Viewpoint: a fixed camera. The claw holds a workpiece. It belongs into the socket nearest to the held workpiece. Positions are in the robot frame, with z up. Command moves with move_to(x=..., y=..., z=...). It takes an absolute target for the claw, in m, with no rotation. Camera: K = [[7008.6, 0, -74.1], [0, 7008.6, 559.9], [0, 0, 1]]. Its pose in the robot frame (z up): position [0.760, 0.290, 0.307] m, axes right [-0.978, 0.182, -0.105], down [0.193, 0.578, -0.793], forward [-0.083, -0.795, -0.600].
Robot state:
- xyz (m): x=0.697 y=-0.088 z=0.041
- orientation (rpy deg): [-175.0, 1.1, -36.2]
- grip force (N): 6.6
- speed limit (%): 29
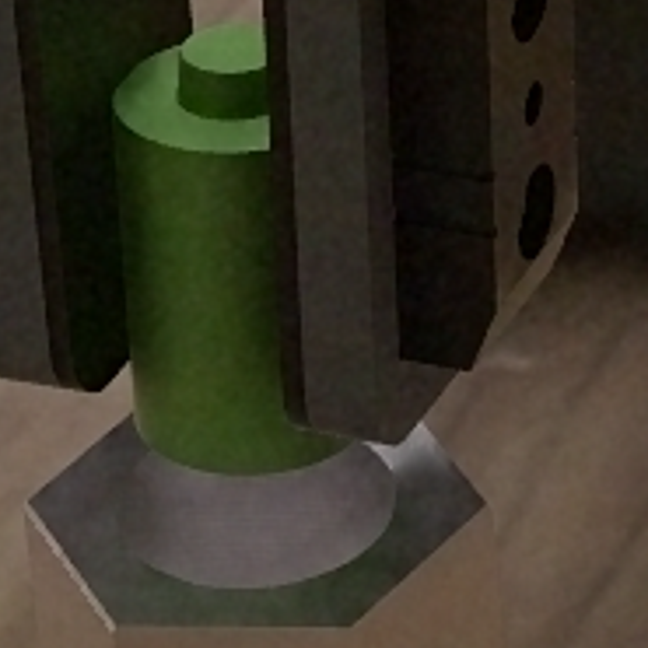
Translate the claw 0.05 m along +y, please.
move_to(x=0.697, y=-0.038, z=0.041)
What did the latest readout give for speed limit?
29%
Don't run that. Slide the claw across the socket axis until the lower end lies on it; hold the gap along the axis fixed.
move_to(x=0.698, y=-0.084, z=0.041)
